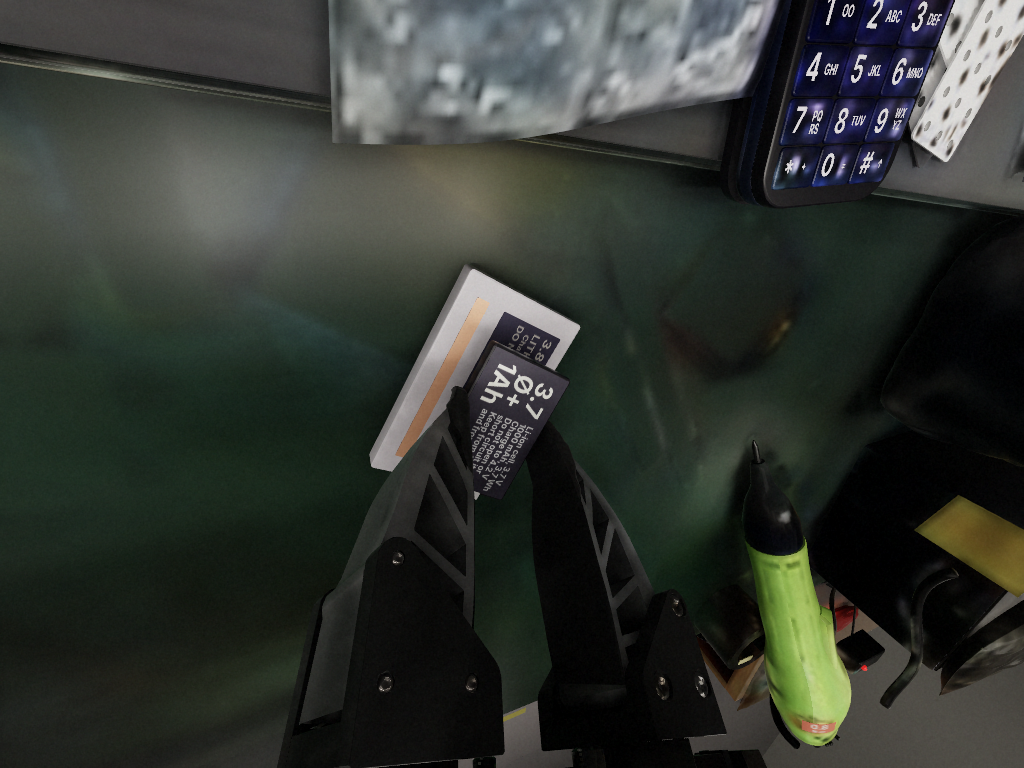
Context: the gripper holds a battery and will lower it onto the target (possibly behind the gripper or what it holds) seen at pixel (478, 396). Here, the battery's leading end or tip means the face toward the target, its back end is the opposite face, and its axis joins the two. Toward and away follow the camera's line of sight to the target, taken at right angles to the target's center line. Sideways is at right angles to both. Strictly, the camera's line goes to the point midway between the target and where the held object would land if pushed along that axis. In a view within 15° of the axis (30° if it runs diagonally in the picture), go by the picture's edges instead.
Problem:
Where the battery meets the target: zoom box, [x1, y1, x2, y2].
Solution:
[260, 170, 670, 580]
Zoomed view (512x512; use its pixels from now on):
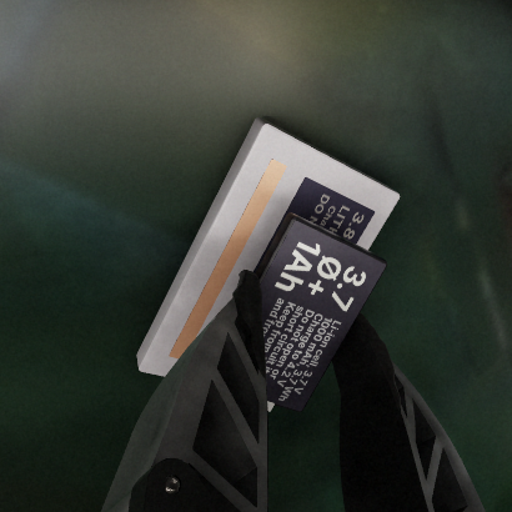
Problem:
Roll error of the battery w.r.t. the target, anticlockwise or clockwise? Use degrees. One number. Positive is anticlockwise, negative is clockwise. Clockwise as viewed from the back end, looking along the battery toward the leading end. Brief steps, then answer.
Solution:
Across its leading end, its midline runs from (250, 391) to (337, 234)
Matched to the target, that would run from (252, 391) to (335, 233)
So it's rolled about 1° clockwise
=> -1
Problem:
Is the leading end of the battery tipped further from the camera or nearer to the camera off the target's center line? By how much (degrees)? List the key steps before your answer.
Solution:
If it were straight, the battery would be seen about 38° from end-on
It's seen about 31° from end-on
Its back end leans 38 - 31 = 7° nearer to the camera, so its leading end points further from the camera
=> Further, 7 degrees
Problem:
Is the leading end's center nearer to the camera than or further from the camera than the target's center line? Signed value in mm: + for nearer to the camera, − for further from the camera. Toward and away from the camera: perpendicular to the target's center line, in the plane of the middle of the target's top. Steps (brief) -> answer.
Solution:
Leading end at (292, 315), target at (272, 282)
Gap along the axis ≈ 19.1 mm
Pushed straight on, it lands at (272, 283)
Its miss has a component of 0.5 px further from the camera
Scale that way ≈ 2.66 px/mm
Offset = 0.5 / 2.66 = 0.2 mm
=> -0.2
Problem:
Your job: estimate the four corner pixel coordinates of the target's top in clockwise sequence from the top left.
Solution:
(264, 120), (403, 195), (278, 402), (136, 373)
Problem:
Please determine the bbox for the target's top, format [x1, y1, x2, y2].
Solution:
[136, 120, 403, 402]
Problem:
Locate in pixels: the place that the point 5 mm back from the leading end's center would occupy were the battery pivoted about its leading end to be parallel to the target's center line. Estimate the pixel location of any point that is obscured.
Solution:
(298, 324)
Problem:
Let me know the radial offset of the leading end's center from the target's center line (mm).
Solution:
0.2 mm
